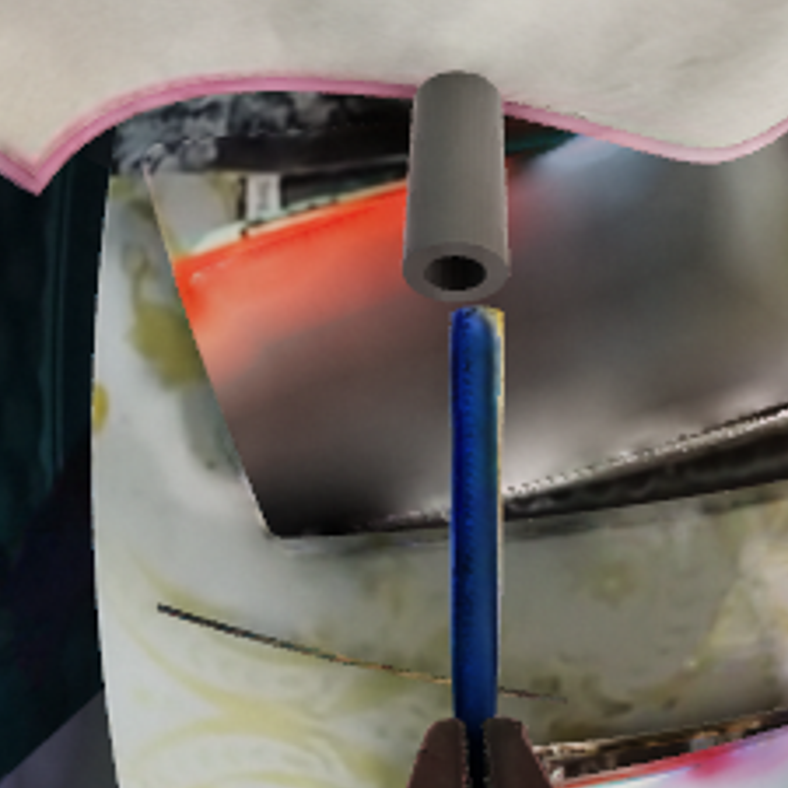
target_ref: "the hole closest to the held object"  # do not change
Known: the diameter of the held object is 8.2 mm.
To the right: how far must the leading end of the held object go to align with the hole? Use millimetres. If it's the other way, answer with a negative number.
-3
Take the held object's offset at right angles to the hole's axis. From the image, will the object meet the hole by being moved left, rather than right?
Yes
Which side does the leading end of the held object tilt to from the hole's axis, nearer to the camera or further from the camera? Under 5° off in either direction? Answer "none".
nearer
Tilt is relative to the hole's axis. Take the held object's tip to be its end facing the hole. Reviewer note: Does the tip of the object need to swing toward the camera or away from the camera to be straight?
The tip needs to swing 11° away from the camera.
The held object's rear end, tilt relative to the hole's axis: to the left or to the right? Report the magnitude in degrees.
0°
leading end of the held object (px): (476, 315)
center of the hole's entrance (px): (455, 274)
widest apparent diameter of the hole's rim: 62 px
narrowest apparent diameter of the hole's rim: 35 px
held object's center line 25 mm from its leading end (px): (476, 478)
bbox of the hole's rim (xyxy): [424, 256, 486, 290]
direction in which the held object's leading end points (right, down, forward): [0.01, -0.94, 0.33]
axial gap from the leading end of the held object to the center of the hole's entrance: 8 mm
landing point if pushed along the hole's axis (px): (476, 273)
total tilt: 11°
